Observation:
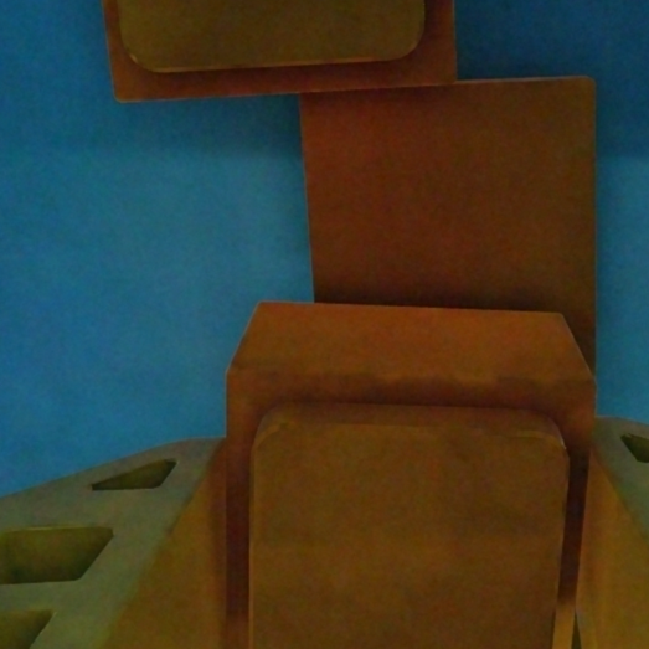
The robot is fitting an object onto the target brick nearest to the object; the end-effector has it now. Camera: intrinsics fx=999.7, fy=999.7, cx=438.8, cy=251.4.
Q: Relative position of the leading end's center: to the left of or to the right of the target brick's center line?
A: Left

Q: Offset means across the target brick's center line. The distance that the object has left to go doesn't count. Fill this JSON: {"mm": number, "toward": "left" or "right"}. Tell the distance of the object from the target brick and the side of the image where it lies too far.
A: {"mm": 6.0, "toward": "left"}

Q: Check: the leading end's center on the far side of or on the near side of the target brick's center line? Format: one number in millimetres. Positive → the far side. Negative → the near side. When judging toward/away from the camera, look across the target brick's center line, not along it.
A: 6.0

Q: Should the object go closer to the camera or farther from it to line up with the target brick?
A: Closer

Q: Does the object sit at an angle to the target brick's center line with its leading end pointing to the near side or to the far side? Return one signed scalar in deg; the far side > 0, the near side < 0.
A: 0

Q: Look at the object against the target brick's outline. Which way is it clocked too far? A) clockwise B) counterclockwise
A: A

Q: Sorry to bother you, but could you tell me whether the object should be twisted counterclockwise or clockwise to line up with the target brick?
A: Counterclockwise

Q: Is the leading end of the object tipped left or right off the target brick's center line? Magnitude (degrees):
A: 1° left

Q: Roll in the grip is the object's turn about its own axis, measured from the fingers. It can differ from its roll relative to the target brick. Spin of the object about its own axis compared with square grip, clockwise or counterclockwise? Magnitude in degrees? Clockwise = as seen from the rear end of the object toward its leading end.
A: 5° clockwise

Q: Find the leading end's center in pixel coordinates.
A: (404, 447)

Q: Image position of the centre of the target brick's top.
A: (457, 365)

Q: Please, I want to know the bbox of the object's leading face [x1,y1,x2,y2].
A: [254, 300, 564, 581]

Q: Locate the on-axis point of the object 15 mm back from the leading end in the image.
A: (405, 518)

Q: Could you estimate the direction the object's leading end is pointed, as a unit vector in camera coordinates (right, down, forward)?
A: [-0.04, -0.25, 0.97]

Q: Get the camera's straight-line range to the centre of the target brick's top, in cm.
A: 11.6 cm

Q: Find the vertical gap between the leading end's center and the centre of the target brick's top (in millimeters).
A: 8.6

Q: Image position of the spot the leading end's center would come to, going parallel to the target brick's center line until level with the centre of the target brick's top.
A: (406, 414)

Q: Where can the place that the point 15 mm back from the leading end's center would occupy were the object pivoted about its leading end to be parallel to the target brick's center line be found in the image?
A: (401, 517)

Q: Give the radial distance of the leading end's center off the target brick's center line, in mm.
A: 8.5
